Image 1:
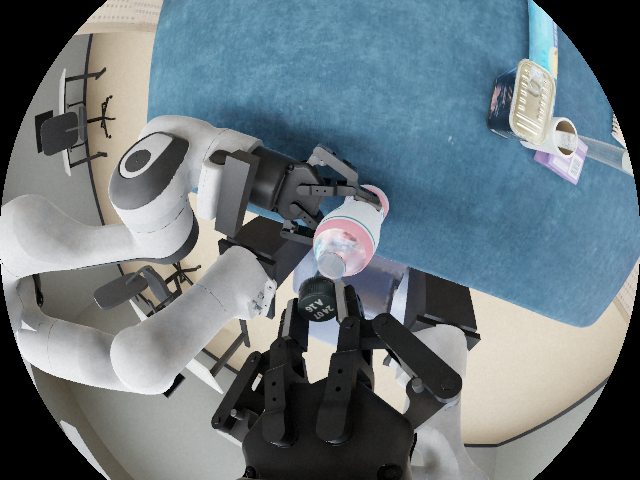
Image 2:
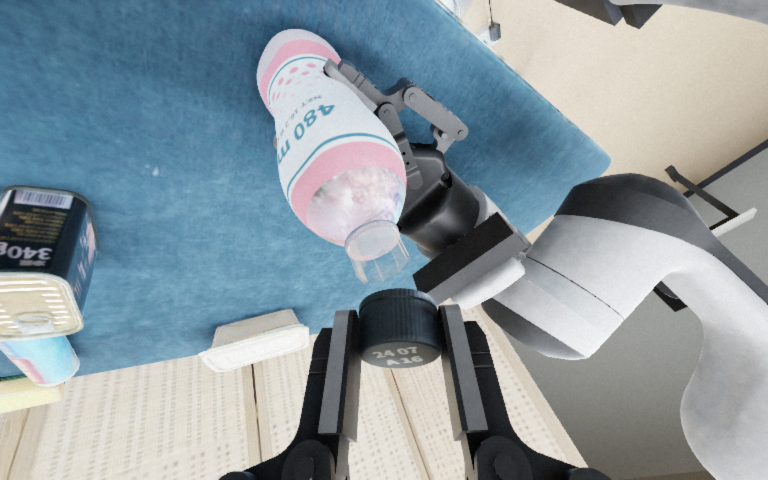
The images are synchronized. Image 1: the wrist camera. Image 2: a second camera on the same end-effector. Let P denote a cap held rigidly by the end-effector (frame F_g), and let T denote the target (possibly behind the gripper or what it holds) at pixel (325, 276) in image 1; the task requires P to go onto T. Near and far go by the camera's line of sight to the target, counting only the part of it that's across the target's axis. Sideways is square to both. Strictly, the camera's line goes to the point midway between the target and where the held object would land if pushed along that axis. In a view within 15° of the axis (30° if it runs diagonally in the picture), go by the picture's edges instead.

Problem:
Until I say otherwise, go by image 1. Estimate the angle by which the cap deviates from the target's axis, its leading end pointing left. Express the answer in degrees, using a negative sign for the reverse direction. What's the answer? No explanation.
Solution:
20
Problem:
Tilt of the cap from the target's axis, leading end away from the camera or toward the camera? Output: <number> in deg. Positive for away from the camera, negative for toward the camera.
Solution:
10
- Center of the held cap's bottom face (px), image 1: (318, 291)
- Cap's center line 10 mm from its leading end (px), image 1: (318, 300)
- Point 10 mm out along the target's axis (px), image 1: (320, 283)
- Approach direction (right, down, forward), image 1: [0.37, -0.45, 0.81]
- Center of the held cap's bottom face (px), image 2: (397, 308)
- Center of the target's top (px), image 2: (384, 268)
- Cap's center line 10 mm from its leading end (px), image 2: (398, 332)
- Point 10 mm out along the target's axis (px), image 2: (393, 288)
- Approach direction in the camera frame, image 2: [-0.36, -0.77, 0.53]
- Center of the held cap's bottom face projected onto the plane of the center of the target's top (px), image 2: (380, 268)
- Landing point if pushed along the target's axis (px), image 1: (327, 277)
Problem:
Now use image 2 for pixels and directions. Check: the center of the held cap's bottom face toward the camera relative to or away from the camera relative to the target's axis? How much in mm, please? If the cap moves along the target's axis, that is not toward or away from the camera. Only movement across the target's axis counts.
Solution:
2 mm toward
